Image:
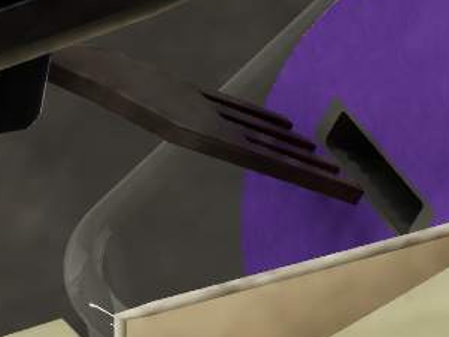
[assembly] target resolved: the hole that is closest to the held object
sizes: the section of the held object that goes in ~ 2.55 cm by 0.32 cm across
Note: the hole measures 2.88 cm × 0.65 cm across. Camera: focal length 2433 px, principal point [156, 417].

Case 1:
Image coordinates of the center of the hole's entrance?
[372, 172]
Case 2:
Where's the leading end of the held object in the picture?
[320, 160]
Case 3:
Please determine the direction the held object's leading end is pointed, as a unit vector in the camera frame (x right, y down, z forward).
[0.72, 0.17, 0.67]
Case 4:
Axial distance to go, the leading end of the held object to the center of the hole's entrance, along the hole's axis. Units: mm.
4.6 mm
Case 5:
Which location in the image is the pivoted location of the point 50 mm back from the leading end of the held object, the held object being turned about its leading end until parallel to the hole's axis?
[71, 90]
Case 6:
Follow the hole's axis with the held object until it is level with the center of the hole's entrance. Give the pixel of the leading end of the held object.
[341, 166]
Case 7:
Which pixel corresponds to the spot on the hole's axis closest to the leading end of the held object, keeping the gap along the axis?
[351, 166]
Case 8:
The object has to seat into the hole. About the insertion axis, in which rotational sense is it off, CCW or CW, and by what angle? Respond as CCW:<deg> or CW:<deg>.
CCW:3
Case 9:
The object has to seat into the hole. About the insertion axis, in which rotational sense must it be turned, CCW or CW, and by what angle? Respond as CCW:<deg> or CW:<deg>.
CW:3
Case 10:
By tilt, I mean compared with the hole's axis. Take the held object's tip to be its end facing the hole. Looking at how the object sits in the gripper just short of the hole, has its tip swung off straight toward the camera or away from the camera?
Its tip has swung 6° away from the camera.
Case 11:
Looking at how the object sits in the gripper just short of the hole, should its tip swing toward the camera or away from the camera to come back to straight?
Its tip should swing 6° toward the camera.
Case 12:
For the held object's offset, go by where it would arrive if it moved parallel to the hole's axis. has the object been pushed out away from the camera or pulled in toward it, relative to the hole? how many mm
pushed out away from the camera, 8.2 mm
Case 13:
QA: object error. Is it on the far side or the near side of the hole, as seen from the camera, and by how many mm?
Far side, 8.2 mm
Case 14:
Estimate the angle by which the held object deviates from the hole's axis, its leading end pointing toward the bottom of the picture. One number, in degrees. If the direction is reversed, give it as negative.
3
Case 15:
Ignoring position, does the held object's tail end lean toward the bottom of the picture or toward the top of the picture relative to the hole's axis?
Up
